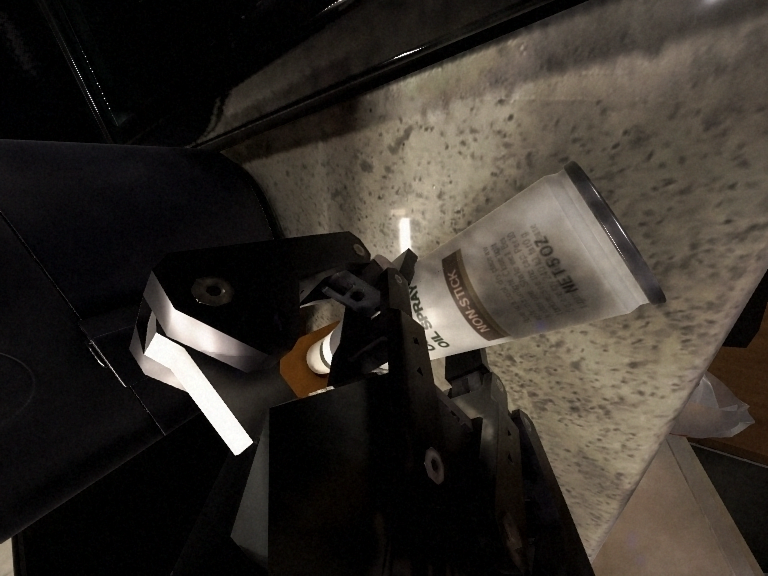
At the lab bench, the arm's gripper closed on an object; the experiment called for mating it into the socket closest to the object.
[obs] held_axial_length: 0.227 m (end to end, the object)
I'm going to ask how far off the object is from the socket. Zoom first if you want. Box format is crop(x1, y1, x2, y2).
crop(280, 300, 380, 400)
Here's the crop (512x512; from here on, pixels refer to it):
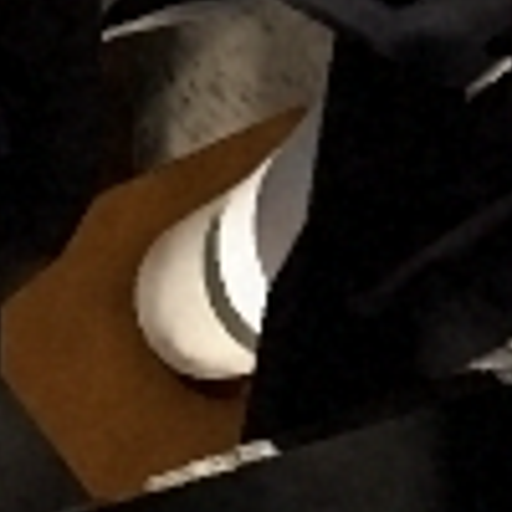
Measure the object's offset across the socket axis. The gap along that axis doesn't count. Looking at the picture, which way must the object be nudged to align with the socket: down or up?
Down
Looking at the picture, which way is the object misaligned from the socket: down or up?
Up
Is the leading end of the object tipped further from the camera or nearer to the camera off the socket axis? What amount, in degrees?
3 degrees further
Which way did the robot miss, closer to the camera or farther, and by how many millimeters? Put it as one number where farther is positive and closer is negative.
-5 mm
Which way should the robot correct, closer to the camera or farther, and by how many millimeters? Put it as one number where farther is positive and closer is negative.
+5 mm
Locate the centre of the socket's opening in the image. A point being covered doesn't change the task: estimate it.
(229, 302)
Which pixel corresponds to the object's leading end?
(206, 297)
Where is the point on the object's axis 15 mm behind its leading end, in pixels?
(239, 282)
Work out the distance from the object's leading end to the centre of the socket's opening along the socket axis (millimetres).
2
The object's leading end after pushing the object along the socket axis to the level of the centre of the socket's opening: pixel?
(201, 300)
